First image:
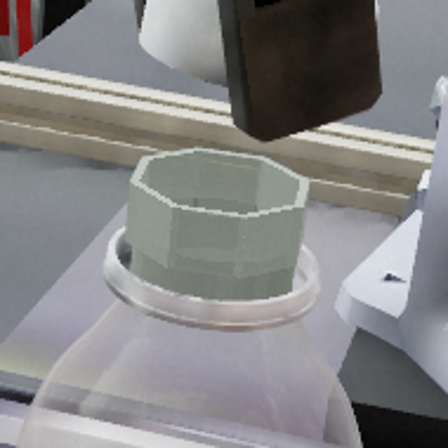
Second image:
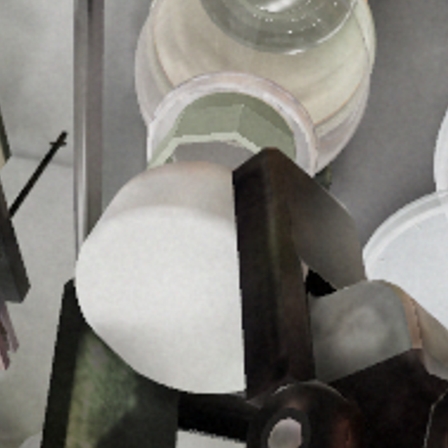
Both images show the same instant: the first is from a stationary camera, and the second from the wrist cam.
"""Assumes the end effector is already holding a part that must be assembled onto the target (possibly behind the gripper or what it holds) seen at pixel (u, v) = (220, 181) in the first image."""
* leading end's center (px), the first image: (250, 64)
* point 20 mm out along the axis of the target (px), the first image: (234, 59)
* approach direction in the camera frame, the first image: [-0.13, 0.90, 0.41]
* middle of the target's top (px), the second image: (219, 198)
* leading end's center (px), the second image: (206, 257)
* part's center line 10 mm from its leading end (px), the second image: (188, 295)
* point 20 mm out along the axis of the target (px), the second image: (199, 270)
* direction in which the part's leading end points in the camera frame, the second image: [0.34, -0.50, 0.80]
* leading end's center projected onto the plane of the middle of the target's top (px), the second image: (226, 185)
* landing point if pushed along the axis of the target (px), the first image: (237, 187)
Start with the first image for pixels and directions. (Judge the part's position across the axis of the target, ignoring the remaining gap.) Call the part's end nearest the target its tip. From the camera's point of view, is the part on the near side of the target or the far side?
The near side.
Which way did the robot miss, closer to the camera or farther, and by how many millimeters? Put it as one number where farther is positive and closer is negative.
-2.0 mm
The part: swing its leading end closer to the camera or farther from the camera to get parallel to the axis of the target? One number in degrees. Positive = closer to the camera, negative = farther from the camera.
-4
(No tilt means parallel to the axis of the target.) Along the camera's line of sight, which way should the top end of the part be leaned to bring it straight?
Toward the camera
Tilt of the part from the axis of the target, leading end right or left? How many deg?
left, 6 degrees
